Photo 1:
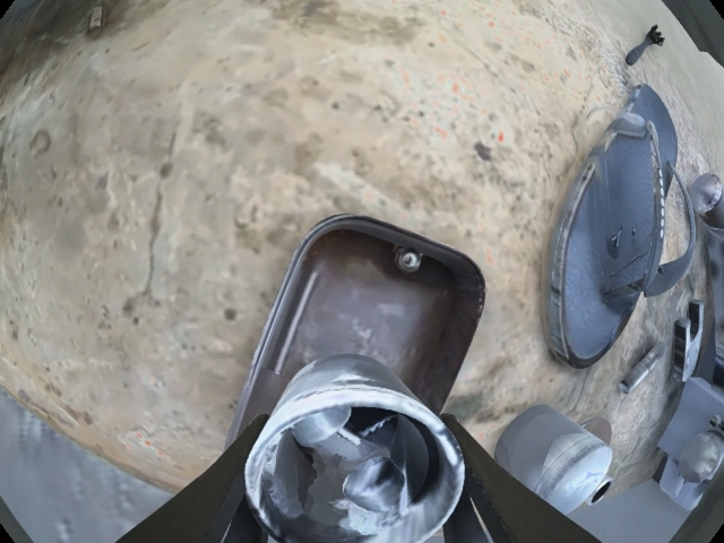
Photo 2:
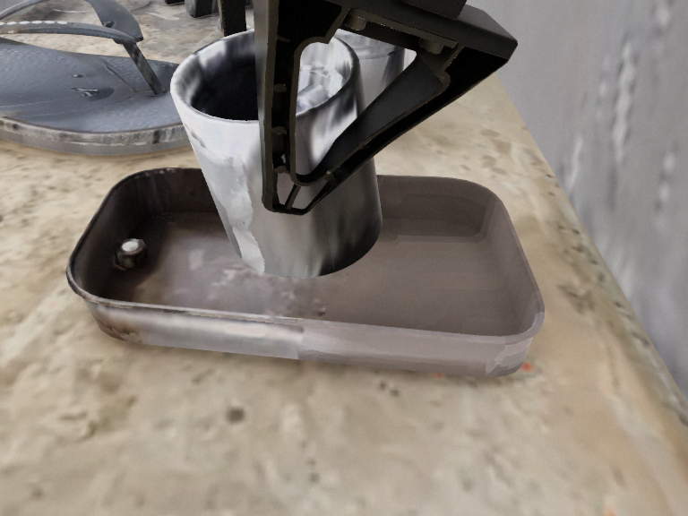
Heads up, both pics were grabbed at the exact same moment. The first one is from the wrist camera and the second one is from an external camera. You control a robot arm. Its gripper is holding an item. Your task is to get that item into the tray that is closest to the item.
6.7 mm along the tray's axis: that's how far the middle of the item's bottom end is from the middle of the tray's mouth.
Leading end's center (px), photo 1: (343, 415)
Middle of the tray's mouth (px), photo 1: (341, 407)
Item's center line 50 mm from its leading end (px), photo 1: (336, 478)
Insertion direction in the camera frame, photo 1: [-0.13, -0.10, 0.99]
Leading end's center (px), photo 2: (305, 223)
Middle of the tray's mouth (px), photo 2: (305, 238)
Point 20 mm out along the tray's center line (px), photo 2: (305, 193)
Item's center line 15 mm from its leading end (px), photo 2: (298, 194)
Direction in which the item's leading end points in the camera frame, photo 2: [0.10, 0.66, 0.75]
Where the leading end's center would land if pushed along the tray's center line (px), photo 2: (305, 238)
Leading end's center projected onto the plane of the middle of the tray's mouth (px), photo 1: (341, 407)
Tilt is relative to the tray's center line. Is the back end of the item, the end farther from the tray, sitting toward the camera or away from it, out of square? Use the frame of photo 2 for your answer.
Toward the camera
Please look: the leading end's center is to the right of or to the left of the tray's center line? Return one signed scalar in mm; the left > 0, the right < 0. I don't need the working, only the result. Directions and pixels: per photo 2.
0
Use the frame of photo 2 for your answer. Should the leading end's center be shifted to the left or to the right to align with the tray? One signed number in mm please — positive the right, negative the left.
0
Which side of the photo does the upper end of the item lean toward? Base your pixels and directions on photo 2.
The left.
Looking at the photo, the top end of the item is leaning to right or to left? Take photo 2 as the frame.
left
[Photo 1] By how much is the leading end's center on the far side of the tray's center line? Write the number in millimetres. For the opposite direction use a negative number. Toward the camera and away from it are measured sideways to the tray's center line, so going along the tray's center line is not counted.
0
